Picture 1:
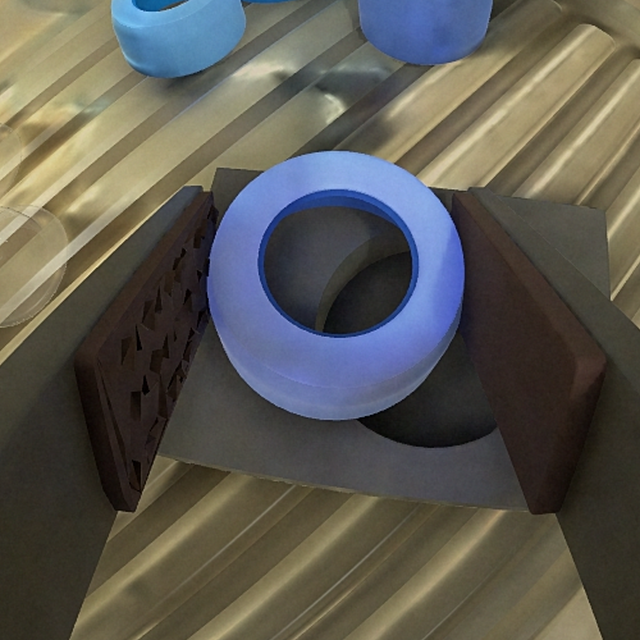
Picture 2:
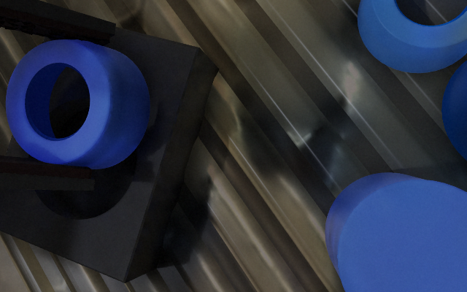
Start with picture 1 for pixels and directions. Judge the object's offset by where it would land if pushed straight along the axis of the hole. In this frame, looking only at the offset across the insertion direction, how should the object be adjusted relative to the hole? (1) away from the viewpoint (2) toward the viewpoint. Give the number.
2
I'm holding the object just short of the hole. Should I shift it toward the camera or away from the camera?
I should shift it toward the camera.
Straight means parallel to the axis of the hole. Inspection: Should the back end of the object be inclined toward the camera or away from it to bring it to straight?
The back end should be inclined 2° away from the camera.
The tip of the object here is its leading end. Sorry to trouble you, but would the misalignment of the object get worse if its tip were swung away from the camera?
Yes
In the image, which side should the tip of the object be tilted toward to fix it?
Right
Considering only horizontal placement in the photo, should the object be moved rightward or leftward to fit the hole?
It should be moved rightward.
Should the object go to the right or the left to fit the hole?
It should go to the right.
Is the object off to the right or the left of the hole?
It's off to the left.
